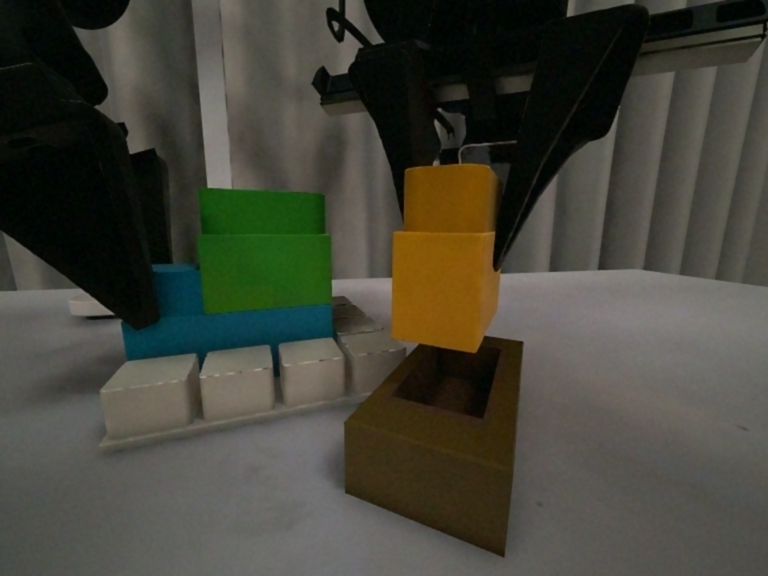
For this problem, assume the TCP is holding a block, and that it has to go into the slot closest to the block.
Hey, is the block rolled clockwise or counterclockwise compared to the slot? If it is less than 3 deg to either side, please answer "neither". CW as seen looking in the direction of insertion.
neither
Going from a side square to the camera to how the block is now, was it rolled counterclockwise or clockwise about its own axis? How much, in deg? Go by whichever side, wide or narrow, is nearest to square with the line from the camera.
clockwise, 12 deg
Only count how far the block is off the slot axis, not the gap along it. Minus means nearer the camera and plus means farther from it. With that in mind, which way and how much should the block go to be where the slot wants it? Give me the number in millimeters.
-3.6 mm
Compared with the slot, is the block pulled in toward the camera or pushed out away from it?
Pushed out
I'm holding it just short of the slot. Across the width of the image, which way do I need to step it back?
To the right.
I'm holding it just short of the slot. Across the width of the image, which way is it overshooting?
To the left.
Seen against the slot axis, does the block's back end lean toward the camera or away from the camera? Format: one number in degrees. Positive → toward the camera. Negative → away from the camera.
0
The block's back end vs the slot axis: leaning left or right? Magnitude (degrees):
0 deg
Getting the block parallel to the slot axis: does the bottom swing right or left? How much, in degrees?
0 deg
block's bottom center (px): (452, 321)
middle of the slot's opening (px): (454, 368)
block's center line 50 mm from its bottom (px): (459, 197)
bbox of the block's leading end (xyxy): [390, 301, 497, 354]
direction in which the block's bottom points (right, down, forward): [-0.01, 0.98, 0.20]
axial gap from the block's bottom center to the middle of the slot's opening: 19.3 mm
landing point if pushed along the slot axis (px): (449, 364)
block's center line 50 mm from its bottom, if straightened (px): (459, 197)
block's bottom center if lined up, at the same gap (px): (457, 324)
